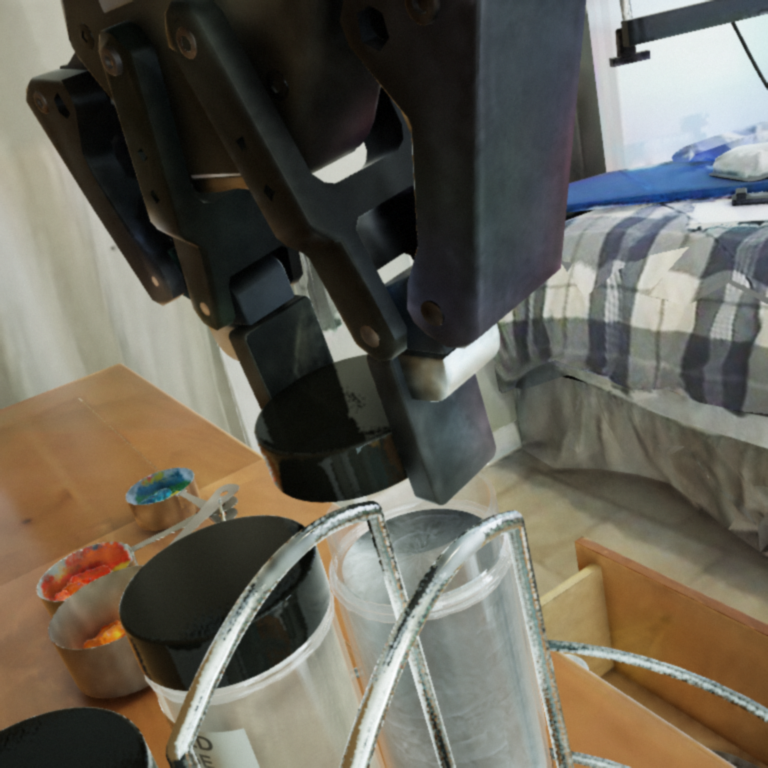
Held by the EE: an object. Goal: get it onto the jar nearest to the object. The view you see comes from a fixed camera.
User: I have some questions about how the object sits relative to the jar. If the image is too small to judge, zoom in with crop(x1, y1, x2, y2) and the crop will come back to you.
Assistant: crop(230, 220, 610, 600)
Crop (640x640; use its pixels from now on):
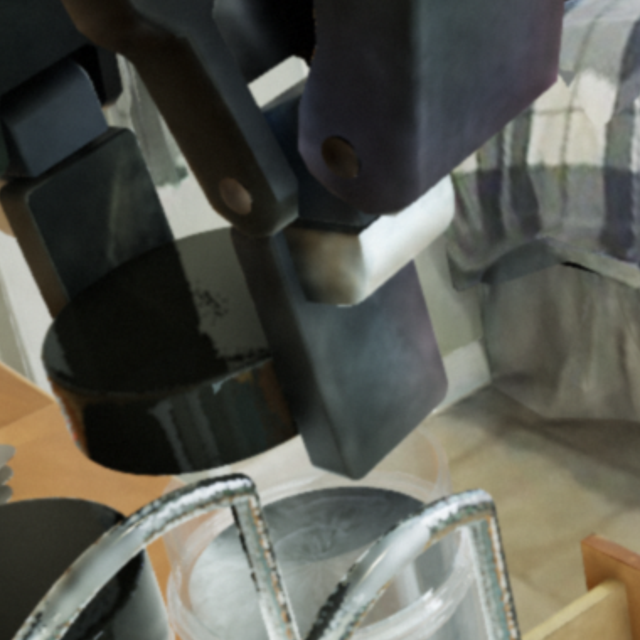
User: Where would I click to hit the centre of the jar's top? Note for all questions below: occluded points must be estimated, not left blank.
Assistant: (300, 482)
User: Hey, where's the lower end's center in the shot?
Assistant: (219, 376)
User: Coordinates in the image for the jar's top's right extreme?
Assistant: (443, 444)
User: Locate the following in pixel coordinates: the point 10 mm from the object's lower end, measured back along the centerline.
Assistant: (198, 316)
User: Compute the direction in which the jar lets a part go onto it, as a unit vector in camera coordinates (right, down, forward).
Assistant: [0.22, 0.90, 0.37]
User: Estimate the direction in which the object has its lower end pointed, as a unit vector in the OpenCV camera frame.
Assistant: [0.28, 0.85, 0.45]
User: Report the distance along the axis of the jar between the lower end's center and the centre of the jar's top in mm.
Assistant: 13 mm
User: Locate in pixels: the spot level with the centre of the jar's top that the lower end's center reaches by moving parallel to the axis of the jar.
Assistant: (239, 453)
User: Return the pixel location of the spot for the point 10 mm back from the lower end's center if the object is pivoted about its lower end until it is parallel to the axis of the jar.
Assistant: (202, 312)
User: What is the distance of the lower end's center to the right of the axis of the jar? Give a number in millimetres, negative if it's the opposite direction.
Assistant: -7
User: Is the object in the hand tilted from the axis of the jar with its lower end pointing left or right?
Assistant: right
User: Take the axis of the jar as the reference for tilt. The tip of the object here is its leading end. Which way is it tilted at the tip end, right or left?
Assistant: right
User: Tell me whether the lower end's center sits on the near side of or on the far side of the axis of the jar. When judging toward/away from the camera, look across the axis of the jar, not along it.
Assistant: far side
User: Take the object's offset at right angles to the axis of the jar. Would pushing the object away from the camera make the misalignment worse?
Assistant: Yes
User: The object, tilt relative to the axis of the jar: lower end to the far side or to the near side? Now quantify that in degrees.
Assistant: 5° to the far side
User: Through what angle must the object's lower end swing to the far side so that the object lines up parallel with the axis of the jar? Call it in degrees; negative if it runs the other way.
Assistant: -5
